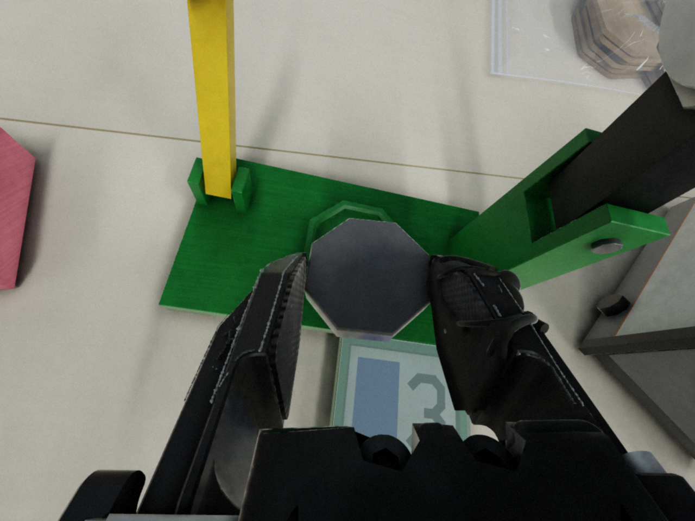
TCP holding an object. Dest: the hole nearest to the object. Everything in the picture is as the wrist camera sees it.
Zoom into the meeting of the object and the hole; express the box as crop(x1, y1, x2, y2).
crop(180, 100, 600, 520)
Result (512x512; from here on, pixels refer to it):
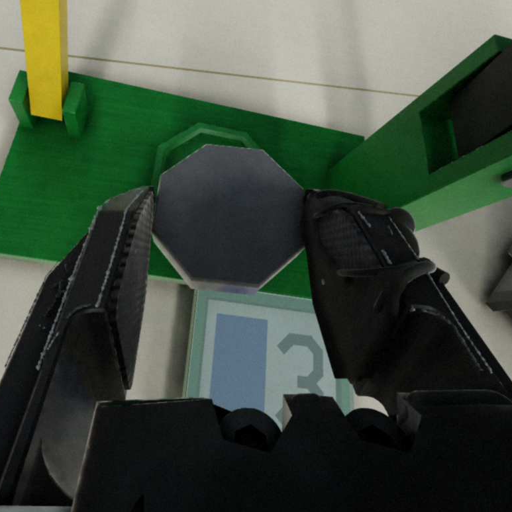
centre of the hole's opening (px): (217, 181)
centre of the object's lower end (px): (226, 223)
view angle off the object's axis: 22 degrees
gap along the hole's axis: 28 mm
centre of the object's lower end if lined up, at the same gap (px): (236, 149)
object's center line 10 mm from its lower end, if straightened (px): (235, 213)
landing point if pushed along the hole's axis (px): (207, 244)
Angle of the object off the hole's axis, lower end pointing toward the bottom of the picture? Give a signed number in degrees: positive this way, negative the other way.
4
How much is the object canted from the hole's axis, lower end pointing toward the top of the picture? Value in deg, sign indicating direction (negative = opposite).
-4
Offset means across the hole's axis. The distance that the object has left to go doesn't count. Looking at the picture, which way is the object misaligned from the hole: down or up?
Down
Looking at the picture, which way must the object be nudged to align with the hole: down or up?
Up
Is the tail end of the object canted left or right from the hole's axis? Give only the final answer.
left
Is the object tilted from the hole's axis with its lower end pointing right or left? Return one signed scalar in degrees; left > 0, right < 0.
-9
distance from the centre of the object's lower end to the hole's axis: 28 mm
